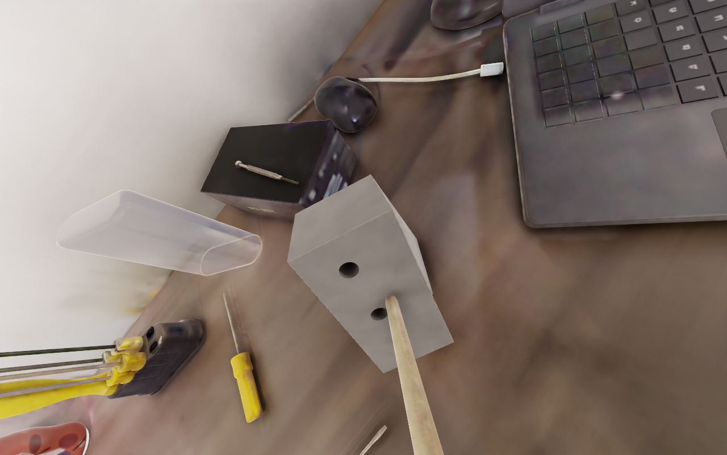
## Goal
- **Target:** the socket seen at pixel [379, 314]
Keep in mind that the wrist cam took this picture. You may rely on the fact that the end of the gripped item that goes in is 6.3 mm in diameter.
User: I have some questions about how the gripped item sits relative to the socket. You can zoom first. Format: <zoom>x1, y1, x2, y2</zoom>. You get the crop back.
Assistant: <zoom>350, 260, 450, 360</zoom>
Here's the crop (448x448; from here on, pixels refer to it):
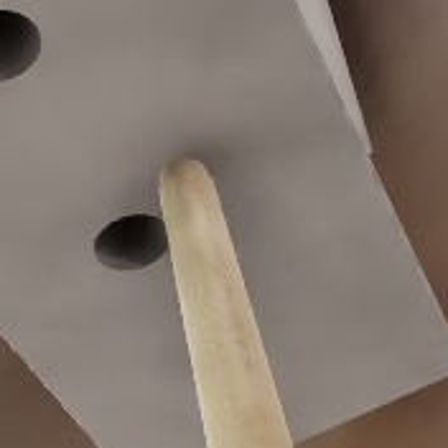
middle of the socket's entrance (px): [132, 243]
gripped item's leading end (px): [181, 170]
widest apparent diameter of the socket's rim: 79 px
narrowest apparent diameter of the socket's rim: 53 px
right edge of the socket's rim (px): [170, 231]
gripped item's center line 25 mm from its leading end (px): [237, 398]
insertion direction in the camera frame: [-0.16, -0.49, 0.86]

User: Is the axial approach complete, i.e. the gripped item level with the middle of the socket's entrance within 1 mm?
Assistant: yes
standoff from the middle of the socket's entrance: 0.5 mm
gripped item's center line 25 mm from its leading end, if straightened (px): [260, 394]
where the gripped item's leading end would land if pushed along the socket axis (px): [180, 166]

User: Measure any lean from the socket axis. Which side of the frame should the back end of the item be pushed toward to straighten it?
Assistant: Right

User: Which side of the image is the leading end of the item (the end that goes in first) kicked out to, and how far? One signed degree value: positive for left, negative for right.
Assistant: -4°

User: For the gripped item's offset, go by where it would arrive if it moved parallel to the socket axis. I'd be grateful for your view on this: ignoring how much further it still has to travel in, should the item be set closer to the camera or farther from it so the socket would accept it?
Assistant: farther

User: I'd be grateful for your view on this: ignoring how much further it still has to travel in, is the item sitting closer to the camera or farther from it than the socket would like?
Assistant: closer
